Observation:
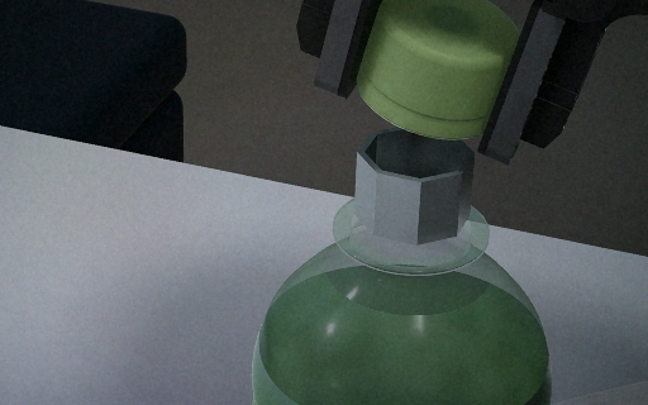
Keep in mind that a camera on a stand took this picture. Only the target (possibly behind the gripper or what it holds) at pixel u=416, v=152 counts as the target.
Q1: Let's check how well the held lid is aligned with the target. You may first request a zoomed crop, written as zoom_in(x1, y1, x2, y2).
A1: zoom_in(300, 10, 550, 260)
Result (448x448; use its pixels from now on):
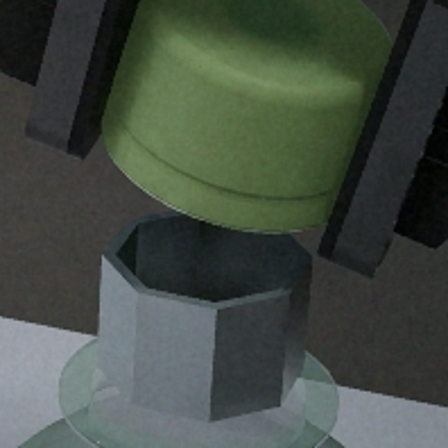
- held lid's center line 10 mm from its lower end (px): [252, 79]
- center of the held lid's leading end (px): [228, 153]
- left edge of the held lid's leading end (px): [101, 122]
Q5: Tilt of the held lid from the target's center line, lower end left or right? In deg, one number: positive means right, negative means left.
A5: -12
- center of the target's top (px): [207, 255]
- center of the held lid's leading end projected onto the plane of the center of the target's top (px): [220, 259]
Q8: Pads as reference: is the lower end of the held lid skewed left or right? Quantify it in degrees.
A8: 0 degrees
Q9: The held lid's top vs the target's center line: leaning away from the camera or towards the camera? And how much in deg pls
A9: 5 degrees towards
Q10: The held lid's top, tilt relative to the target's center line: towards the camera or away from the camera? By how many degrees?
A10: 5 degrees towards
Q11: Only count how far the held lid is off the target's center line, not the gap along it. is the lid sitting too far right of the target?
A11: yes
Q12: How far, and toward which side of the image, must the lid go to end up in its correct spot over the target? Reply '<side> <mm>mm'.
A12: left 1.5mm
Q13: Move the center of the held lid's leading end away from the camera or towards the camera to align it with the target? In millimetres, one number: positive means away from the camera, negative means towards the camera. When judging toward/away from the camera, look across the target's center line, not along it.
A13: 0.6
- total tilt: 13 degrees
